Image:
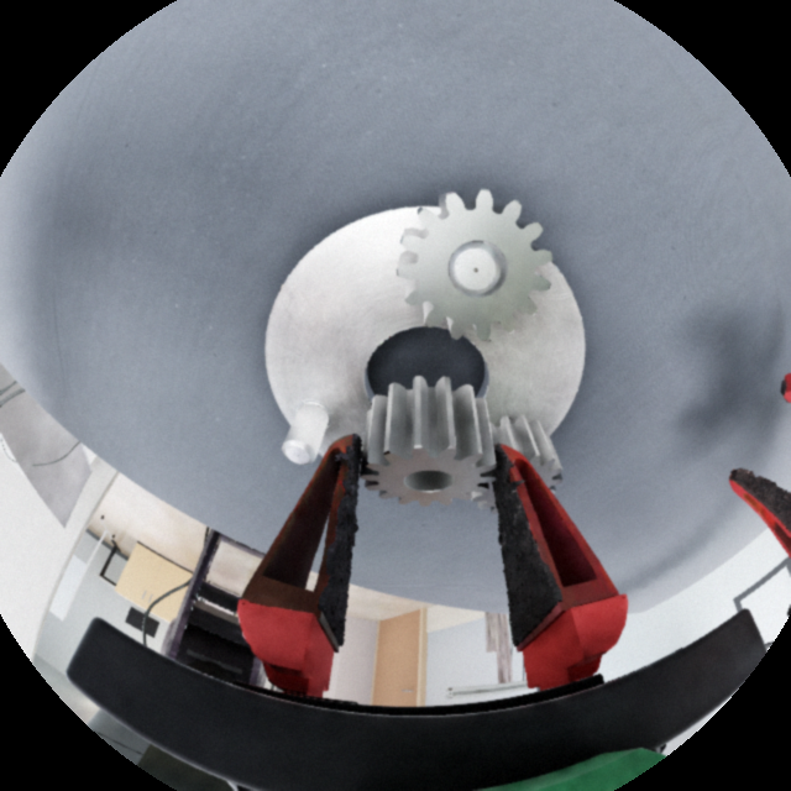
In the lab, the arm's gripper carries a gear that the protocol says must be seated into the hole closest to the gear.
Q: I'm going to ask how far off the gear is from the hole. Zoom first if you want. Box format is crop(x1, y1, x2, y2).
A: crop(300, 280, 570, 550)
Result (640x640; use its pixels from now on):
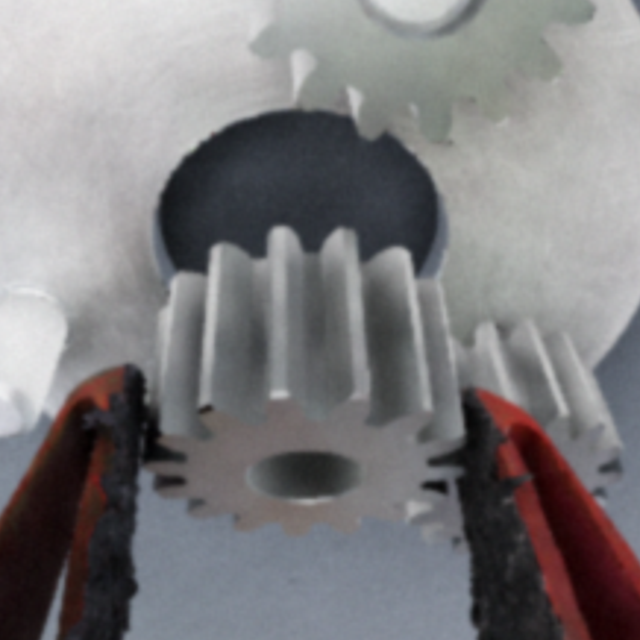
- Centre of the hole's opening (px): (300, 247)
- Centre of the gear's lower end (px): (303, 324)
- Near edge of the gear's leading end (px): (298, 223)
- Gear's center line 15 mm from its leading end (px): (305, 412)
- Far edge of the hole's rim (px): (304, 358)
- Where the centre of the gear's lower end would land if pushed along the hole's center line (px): (300, 247)
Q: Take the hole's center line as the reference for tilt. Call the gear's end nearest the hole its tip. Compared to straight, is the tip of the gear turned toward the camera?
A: Yes
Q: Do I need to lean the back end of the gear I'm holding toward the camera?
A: Yes.
